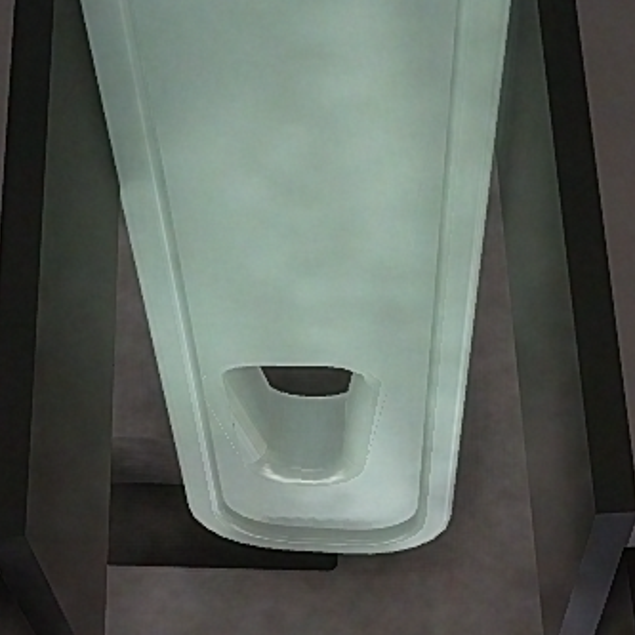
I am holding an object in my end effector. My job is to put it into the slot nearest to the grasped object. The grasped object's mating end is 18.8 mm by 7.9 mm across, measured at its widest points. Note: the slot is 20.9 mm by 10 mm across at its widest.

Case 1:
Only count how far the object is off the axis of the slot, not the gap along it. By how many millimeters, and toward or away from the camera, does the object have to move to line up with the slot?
1.3 mm away from the camera.
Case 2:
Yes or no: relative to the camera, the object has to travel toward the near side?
No
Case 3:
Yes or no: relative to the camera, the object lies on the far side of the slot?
No
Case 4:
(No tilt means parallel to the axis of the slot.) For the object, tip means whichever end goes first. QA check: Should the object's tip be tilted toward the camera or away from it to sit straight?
The tip should be tilted 7° away from the camera.
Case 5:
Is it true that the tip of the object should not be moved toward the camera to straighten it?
Yes
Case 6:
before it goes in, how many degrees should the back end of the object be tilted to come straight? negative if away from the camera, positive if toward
+7°
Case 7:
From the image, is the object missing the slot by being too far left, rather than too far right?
No
